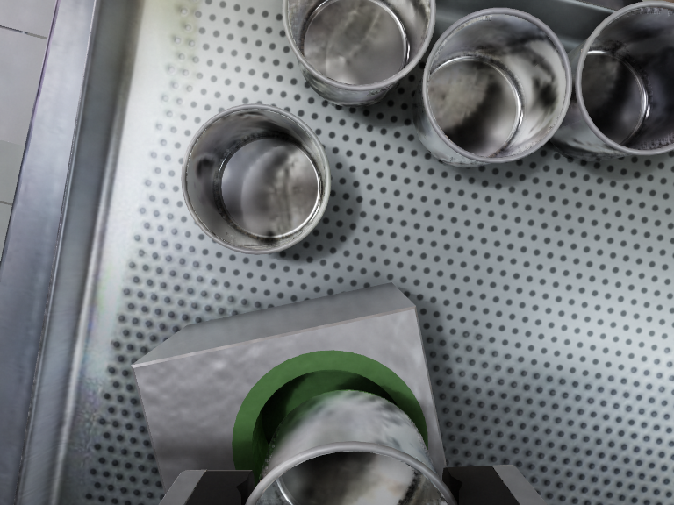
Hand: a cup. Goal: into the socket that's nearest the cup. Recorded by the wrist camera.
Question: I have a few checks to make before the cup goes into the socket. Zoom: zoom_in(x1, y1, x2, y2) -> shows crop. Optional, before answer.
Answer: zoom_in(190, 215, 480, 505)
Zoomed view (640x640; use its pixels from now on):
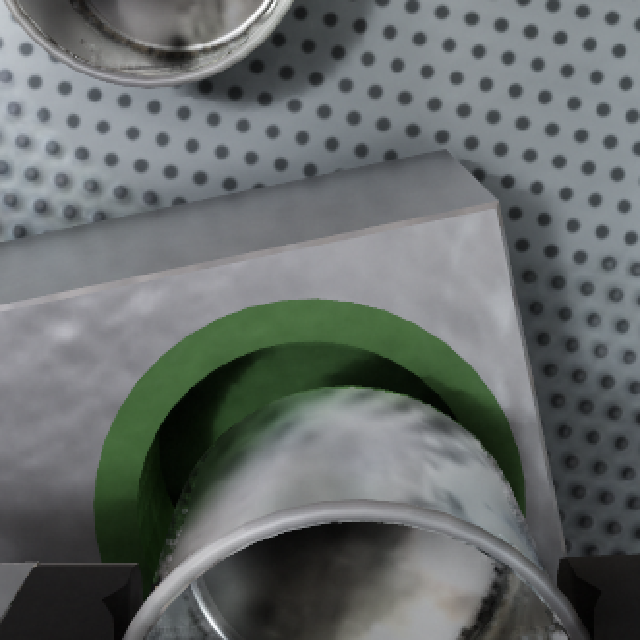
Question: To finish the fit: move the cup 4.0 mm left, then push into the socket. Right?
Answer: No. Swing the cup's back end 4° toward the camera, pivoting on its leading end. Then make that move, and guide it straight in.
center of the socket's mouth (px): [310, 509]
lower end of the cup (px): [345, 540]
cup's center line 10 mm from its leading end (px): [349, 609]
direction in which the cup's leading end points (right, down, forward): [-0.01, -0.15, 0.99]
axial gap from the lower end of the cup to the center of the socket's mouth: 5.8 mm
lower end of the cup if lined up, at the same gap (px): [310, 540]
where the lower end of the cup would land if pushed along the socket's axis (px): [343, 509]
